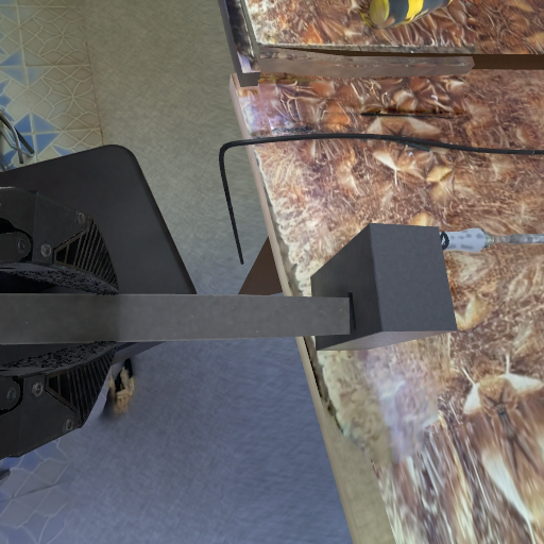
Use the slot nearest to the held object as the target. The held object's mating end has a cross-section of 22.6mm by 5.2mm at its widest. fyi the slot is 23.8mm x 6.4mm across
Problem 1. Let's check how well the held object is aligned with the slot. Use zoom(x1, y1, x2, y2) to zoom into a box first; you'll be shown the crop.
zoom(230, 220, 420, 410)
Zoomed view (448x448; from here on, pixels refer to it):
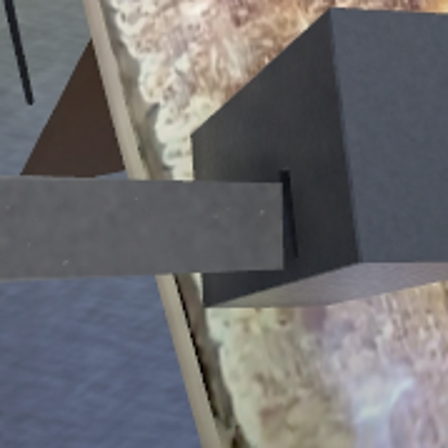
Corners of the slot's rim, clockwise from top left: (278, 170), (288, 165), (298, 257), (287, 260)
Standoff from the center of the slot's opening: 3.1 mm
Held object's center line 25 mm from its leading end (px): (184, 226)
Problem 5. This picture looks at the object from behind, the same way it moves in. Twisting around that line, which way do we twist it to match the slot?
Counterclockwise.
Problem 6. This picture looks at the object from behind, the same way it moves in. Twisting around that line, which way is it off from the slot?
Clockwise.
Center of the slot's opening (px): (288, 212)
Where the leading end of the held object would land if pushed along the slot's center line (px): (289, 225)
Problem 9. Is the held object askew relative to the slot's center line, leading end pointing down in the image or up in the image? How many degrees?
0 deg
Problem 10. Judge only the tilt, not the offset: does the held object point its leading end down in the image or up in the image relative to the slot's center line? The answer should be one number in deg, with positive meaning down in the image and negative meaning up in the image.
0
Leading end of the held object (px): (278, 225)
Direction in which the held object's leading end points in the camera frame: [0.98, 0.01, 0.21]
